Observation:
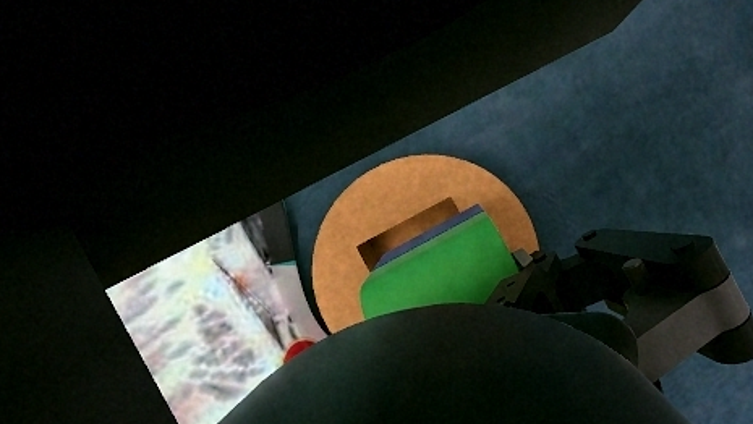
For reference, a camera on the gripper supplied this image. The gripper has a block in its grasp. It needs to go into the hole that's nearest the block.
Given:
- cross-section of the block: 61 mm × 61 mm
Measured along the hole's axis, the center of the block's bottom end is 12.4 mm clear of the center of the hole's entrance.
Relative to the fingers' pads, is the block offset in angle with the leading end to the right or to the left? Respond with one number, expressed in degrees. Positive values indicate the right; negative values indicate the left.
0
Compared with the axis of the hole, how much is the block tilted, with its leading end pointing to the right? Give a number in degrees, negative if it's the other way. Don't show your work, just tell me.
-2
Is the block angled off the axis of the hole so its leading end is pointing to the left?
yes
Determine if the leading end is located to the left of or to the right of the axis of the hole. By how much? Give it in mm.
17.1 mm right
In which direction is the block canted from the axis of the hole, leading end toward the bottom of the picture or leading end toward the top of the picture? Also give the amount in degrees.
3 degrees up
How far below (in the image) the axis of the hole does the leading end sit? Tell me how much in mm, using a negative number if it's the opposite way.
1.3
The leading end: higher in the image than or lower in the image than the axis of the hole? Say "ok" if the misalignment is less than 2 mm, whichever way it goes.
ok
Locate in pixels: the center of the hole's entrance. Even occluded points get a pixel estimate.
[428, 267]
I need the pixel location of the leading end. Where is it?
[456, 273]
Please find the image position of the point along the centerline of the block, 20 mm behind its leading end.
[457, 283]
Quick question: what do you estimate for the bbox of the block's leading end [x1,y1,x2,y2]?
[383, 202, 526, 344]
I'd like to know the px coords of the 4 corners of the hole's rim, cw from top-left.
[355, 246], [450, 196], [499, 287], [406, 340]
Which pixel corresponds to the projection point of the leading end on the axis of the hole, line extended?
[426, 271]
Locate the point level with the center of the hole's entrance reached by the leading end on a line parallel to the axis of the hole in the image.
[456, 269]
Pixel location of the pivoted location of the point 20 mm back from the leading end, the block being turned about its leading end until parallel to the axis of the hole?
[455, 281]
